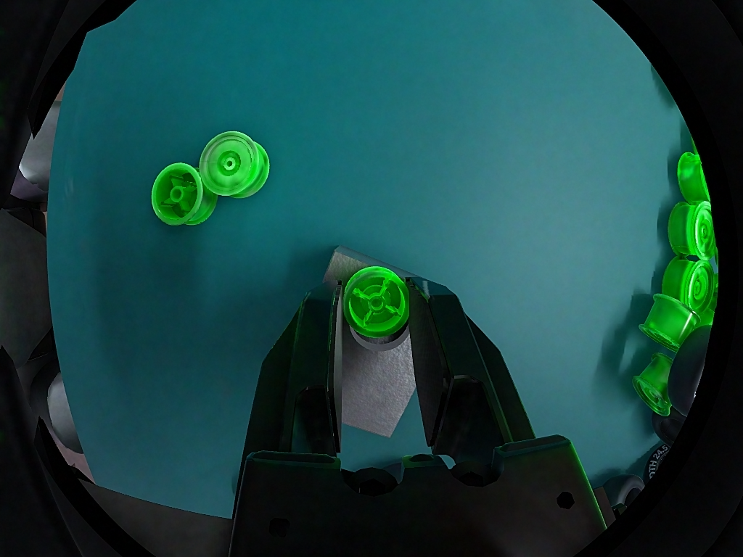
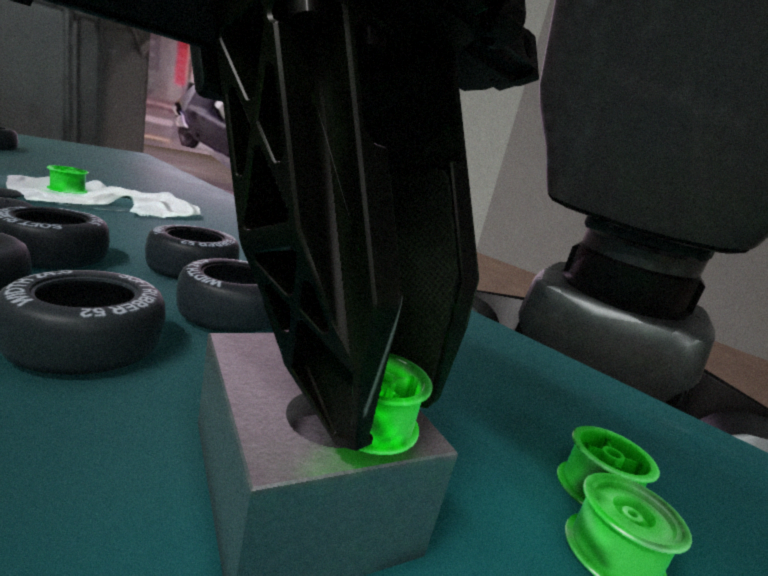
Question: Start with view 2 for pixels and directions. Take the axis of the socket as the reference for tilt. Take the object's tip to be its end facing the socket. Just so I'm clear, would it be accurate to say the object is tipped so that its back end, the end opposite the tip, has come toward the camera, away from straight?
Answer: Yes
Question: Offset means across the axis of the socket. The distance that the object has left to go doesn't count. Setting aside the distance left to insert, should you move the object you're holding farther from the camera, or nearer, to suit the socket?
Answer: Farther
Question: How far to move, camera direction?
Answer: 4.0 mm away from the camera.
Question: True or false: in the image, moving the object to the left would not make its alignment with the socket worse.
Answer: True
